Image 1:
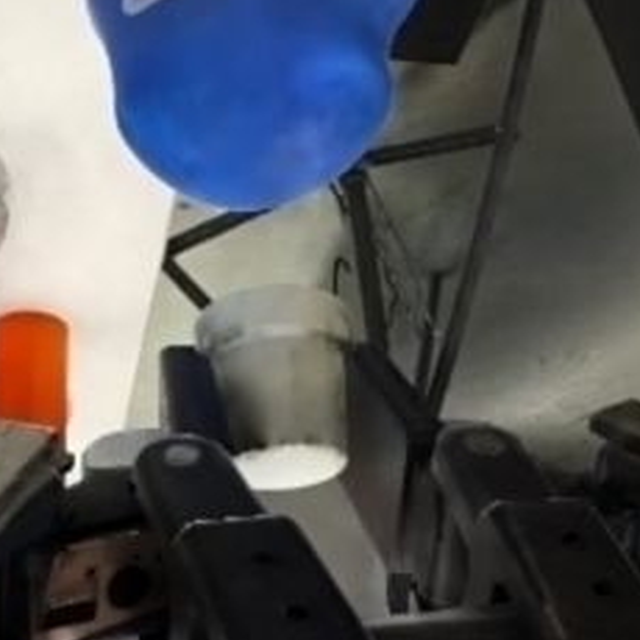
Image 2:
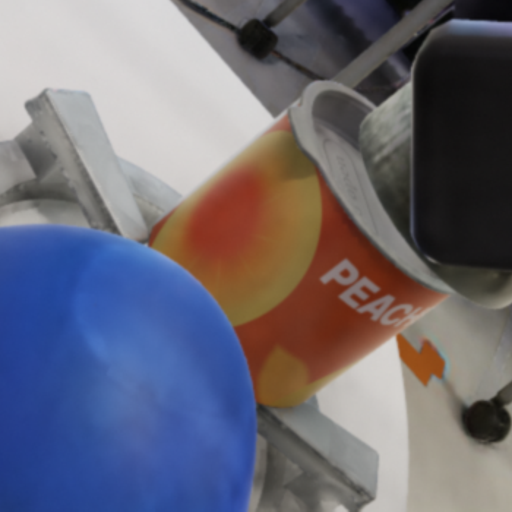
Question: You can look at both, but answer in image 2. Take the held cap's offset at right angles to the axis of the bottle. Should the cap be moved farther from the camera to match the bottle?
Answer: No
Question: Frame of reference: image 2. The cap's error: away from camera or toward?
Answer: Away from the camera.
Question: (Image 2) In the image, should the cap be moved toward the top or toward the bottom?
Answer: Top
